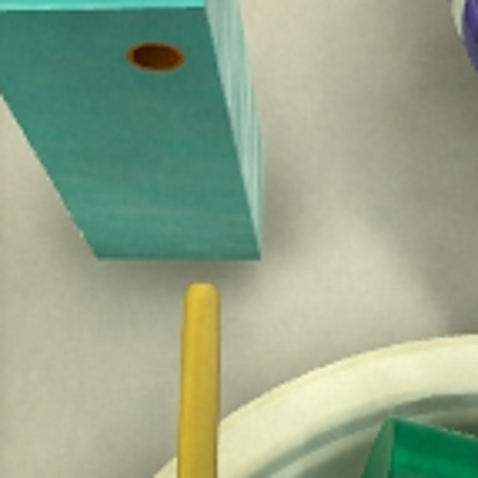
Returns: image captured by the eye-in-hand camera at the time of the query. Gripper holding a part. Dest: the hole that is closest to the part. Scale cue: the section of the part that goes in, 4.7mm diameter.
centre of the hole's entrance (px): (155, 57)
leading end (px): (202, 287)
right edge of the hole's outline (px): (179, 58)
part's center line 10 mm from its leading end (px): (200, 366)
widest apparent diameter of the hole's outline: 48 px
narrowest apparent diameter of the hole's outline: 24 px
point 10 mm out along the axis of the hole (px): (151, 132)
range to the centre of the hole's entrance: 16.6 cm
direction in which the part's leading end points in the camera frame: [0.02, -0.97, 0.23]
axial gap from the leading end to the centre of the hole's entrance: 29 mm
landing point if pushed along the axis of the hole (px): (212, 68)
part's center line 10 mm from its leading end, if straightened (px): (199, 367)
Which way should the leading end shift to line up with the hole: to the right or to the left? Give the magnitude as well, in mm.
left, 7 mm
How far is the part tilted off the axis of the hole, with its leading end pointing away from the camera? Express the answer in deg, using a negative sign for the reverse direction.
1.0
